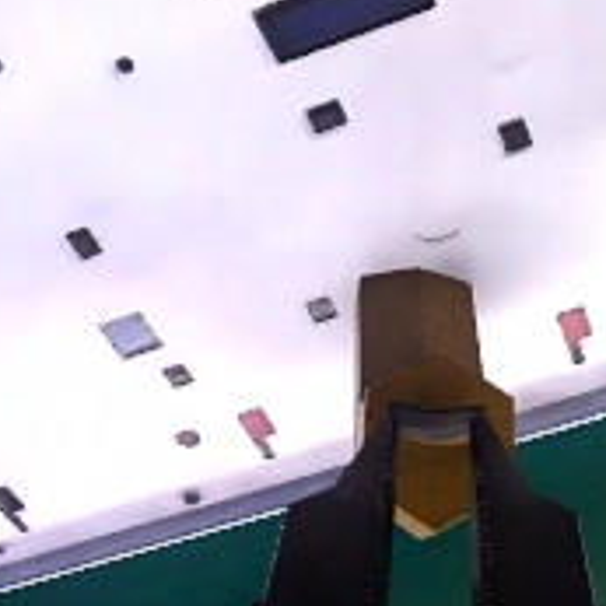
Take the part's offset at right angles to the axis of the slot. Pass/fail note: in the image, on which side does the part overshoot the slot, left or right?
Left
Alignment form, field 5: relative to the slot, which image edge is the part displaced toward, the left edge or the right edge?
Left edge
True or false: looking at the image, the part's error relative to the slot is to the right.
False
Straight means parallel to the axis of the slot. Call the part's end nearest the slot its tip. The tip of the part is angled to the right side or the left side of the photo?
It is angled to the right side.
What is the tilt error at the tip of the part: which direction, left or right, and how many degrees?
Right, 6°
